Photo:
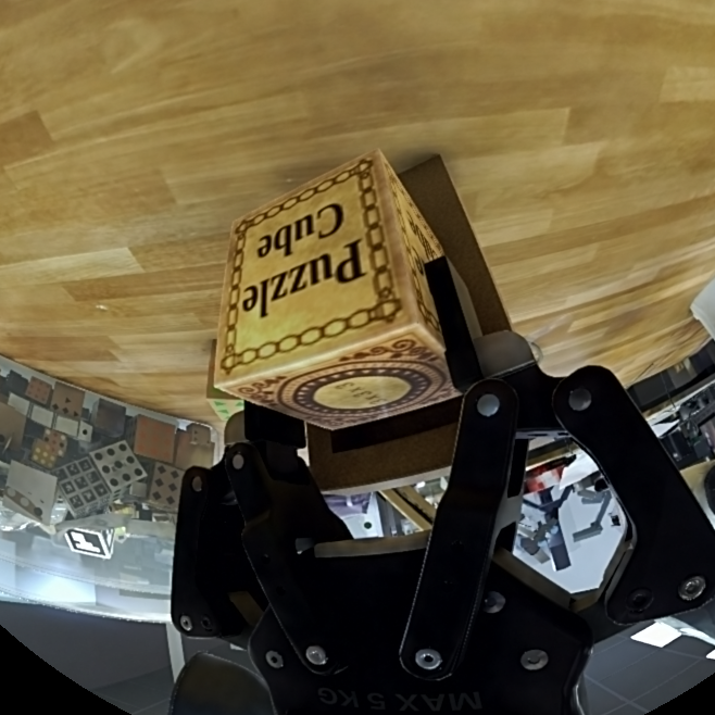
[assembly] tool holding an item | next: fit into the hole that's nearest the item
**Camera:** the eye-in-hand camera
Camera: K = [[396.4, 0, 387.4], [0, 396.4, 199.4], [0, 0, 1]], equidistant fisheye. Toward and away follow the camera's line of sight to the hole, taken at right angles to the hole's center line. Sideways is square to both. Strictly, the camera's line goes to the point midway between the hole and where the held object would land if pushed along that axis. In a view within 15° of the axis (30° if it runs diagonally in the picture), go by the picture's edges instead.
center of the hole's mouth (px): (389, 362)
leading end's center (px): (390, 337)
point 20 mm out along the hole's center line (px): (365, 345)
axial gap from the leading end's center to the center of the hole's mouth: 11 mm
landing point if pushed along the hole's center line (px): (401, 346)
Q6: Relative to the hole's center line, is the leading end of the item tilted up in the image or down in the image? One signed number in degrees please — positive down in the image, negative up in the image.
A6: 0
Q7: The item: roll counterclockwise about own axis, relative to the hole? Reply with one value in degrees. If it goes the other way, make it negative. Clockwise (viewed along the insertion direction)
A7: -1
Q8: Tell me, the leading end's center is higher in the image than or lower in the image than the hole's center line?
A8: higher
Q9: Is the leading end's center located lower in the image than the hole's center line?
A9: no
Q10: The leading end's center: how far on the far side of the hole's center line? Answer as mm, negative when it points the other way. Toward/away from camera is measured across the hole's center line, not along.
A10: 0
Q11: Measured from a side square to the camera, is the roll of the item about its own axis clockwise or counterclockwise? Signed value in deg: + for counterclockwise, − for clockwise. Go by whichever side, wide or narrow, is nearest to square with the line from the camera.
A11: -36
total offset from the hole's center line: 8 mm
